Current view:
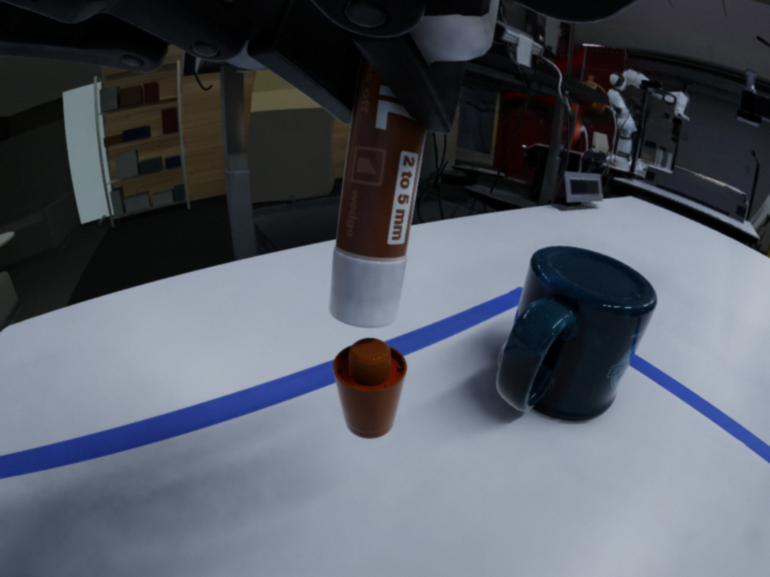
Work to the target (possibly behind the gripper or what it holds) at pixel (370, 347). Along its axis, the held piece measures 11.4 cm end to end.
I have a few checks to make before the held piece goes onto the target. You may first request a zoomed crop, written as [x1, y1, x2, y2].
[290, 130, 570, 410]
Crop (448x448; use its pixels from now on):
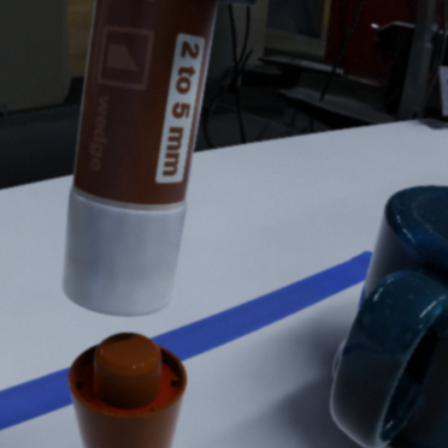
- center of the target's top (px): (127, 348)
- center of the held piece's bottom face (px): (116, 290)
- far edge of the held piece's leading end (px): (116, 268)
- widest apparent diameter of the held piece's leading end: 110 px
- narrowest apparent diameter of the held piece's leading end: 48 px
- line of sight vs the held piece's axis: 64°
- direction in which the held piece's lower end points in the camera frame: [-0.14, 0.92, 0.36]
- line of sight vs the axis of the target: 51°
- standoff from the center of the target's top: 4.4 mm
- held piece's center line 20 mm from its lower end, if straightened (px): (116, 175)
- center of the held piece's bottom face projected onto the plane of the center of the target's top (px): (116, 313)
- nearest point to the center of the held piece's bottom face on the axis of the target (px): (128, 325)
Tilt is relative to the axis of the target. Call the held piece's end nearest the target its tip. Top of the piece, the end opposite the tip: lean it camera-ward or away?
Camera-ward
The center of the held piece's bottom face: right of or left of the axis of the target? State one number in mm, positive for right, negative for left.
-1.8
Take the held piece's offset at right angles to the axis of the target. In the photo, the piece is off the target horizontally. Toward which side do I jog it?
The right side
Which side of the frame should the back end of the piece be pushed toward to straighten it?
Left
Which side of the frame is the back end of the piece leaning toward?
Right
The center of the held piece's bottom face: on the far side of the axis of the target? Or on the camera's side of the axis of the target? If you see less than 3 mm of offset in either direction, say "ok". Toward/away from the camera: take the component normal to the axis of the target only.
far side
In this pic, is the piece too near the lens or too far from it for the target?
Too far
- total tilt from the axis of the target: 10°
